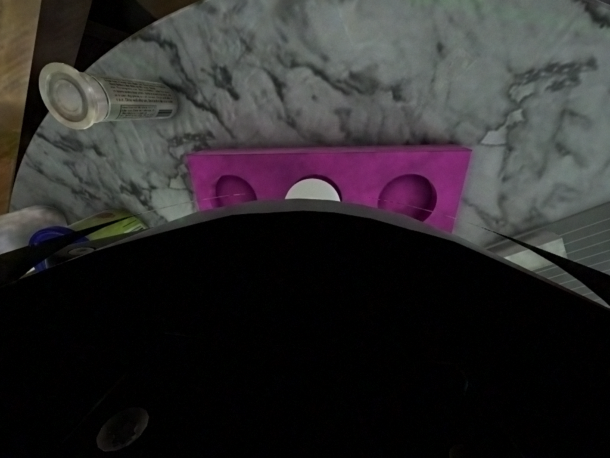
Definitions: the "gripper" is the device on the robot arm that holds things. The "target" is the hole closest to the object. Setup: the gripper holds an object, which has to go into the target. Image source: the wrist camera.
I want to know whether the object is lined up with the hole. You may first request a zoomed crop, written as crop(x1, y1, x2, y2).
crop(260, 150, 360, 250)
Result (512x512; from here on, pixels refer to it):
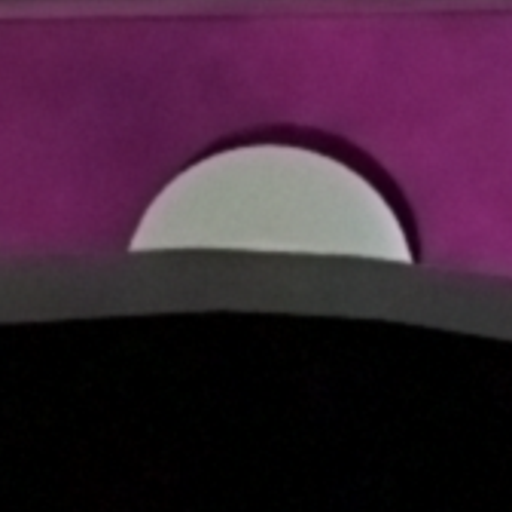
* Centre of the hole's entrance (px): (283, 260)
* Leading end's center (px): (268, 286)
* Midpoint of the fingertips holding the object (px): (262, 411)
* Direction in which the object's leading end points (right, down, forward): [0.05, -0.44, 0.90]
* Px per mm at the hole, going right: 6.0
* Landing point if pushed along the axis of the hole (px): (281, 249)
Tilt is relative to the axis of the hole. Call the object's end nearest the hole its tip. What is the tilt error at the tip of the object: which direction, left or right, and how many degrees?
Left, 6°
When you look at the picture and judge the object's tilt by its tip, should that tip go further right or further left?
The tip should go further right.
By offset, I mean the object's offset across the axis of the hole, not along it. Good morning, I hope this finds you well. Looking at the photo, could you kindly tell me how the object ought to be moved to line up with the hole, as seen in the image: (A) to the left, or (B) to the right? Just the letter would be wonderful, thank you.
B
